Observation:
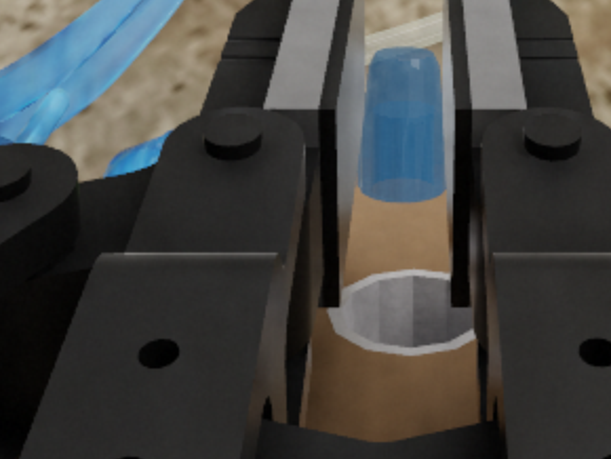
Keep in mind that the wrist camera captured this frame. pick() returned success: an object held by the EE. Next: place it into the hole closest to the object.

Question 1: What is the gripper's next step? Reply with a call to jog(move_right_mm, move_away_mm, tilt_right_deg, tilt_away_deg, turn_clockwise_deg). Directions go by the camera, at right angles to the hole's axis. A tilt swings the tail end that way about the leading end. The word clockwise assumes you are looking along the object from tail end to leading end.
jog(1.1, -3.9, -1, -4, 0)
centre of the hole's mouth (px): (412, 309)
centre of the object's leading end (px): (402, 188)
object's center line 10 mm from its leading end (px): (403, 109)
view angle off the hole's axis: 62°
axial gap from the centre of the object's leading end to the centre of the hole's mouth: 14 mm
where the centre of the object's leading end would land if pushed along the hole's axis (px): (403, 294)
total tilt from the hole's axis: 4°
